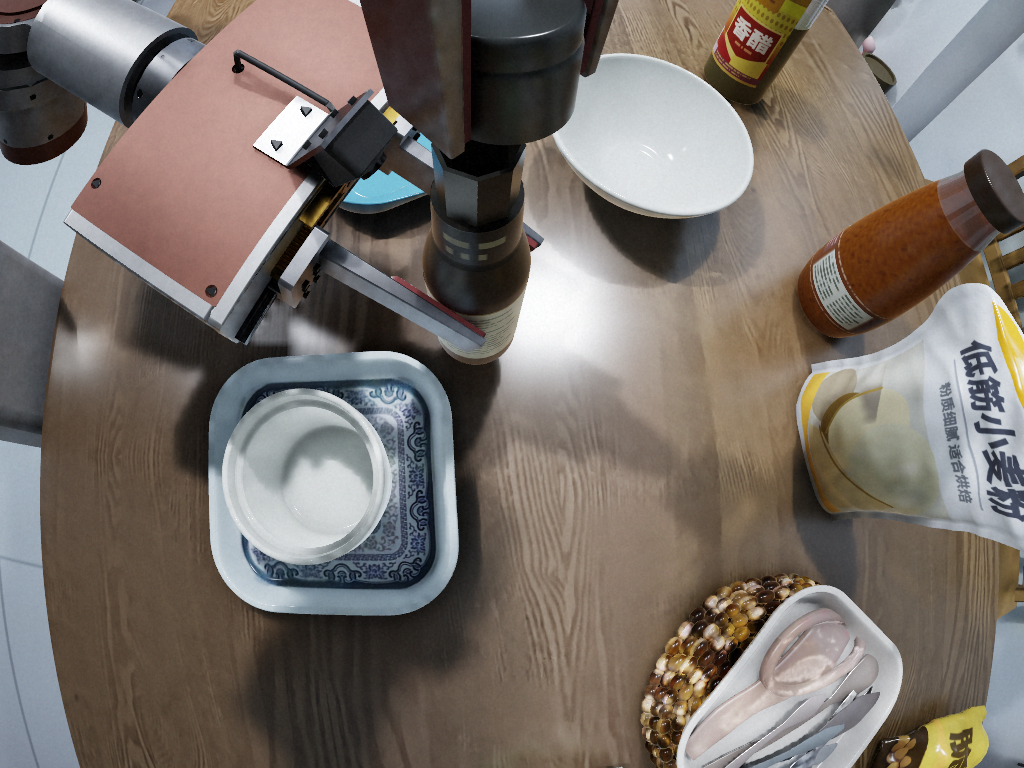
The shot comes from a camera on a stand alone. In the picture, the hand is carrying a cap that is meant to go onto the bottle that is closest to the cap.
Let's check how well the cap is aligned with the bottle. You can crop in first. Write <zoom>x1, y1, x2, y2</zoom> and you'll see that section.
<zoom>300, 0, 670, 370</zoom>
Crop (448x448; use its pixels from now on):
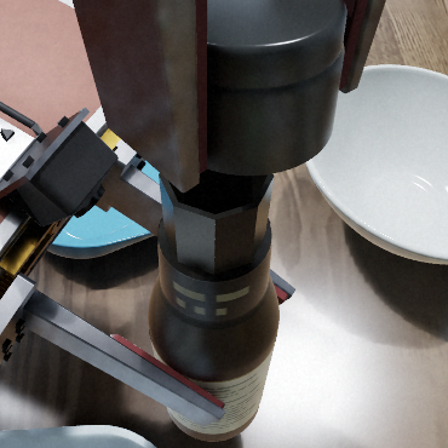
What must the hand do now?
Tilt the cap's tail end 4 deg to the right and 3 deg nearer to the camera, pivoting on its lower end. Shift the cap 6 mm to the left and 6 mm further from the camera. Then guide it straight on.
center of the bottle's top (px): (216, 174)
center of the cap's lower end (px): (249, 116)
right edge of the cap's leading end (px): (333, 119)
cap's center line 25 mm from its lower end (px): (249, 7)
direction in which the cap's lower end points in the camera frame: [-0.01, 0.26, 0.97]
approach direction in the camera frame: [-0.07, 0.21, 0.97]
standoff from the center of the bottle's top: 25 mm
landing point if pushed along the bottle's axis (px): (242, 195)
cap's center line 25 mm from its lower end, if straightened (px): (259, 11)
